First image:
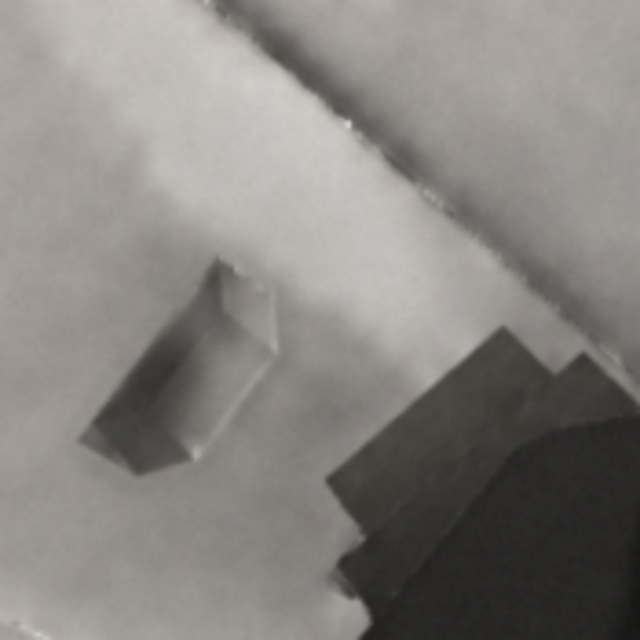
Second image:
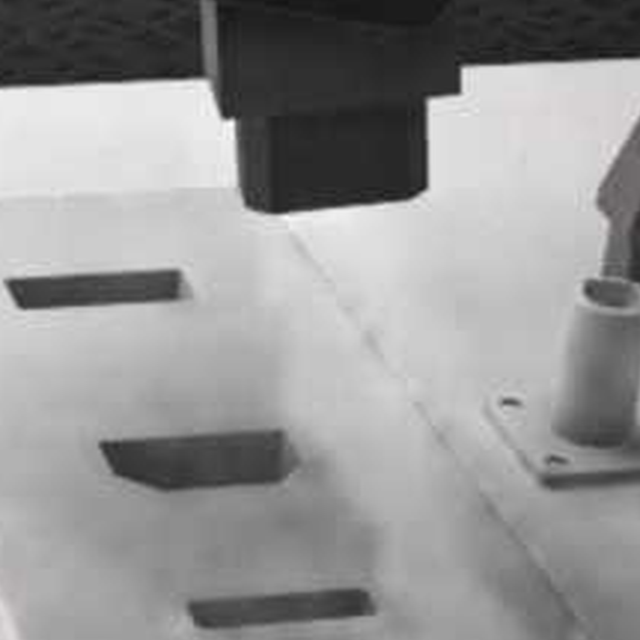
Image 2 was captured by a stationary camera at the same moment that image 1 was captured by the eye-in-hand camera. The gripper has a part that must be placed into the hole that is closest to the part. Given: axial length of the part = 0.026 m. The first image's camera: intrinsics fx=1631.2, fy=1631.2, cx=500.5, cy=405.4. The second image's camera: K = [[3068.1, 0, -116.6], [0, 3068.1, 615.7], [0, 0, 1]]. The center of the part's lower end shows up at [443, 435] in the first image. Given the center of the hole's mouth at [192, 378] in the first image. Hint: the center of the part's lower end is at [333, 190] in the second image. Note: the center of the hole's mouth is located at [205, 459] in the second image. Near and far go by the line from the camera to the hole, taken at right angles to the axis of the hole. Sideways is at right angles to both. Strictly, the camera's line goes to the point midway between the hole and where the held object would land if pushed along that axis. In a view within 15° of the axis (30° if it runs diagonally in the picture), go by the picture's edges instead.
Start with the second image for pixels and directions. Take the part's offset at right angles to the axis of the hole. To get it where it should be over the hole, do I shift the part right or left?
left
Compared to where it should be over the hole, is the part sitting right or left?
right
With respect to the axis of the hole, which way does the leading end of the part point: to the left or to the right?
Right
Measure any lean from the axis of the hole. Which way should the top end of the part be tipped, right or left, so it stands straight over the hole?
It should be tipped right.
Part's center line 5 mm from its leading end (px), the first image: [473, 470]
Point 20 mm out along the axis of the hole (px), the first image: [300, 479]
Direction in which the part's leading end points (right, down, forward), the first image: [-0.43, -0.47, 0.77]
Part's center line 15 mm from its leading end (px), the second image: [328, 31]
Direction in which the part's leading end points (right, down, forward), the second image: [0.10, 0.85, 0.51]
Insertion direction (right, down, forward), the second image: [-0.03, 0.85, 0.52]
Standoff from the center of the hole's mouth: 0.0279 m
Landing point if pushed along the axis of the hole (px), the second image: [302, 462]
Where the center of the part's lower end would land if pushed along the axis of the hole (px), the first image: [273, 303]
